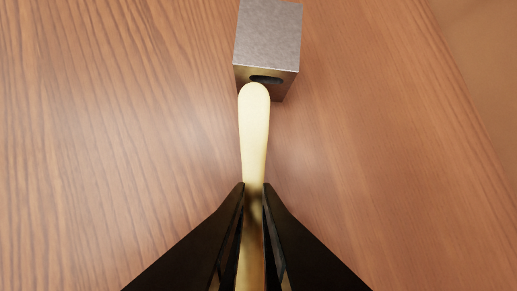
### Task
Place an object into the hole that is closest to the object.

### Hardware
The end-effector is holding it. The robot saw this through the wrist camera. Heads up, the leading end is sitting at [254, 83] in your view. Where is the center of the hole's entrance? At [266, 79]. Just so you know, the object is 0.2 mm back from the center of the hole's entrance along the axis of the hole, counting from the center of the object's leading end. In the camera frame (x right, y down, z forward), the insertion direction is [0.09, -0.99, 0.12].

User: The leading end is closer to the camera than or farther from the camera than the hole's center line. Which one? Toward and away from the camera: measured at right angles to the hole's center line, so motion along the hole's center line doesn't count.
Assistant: farther
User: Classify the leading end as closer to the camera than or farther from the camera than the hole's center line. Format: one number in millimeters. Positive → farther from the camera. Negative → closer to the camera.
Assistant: +5.6
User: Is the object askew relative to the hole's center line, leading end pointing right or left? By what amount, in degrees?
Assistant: 5° left
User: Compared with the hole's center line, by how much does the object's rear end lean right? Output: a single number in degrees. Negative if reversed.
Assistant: +5
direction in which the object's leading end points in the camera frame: [0.00, -0.99, 0.12]
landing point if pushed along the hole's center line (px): [254, 82]
